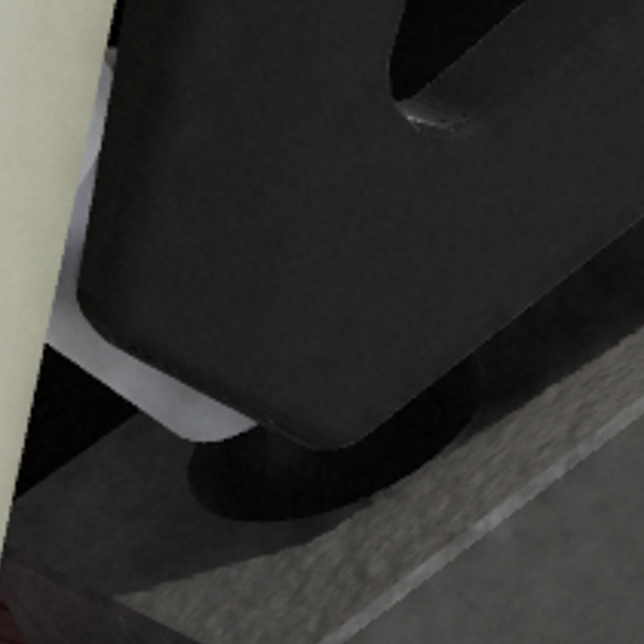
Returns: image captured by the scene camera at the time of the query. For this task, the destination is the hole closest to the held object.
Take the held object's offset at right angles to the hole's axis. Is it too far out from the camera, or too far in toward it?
Too far in toward the camera, 1.6 mm.

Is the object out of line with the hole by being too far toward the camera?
Yes

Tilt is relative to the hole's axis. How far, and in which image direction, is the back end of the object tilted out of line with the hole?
25.3° to the left

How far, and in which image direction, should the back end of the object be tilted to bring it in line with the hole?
25.3° to the right

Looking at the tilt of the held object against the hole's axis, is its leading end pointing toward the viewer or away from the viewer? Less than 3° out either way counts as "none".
Away

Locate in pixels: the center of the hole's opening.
(336, 424)

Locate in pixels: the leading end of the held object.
(258, 316)

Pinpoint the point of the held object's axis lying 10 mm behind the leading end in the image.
(101, 205)

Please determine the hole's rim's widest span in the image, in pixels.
318 px

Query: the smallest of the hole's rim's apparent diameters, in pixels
152 px

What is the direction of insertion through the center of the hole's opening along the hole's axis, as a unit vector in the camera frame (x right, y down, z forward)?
[0.31, 0.79, 0.52]

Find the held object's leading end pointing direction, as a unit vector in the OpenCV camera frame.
[0.62, 0.47, 0.63]

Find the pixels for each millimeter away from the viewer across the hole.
9.9

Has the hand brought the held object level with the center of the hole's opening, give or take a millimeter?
No

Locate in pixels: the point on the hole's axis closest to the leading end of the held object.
(274, 291)

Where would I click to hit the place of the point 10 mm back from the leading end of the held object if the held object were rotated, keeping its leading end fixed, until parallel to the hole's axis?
(173, 135)

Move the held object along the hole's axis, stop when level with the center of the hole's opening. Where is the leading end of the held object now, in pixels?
(320, 449)
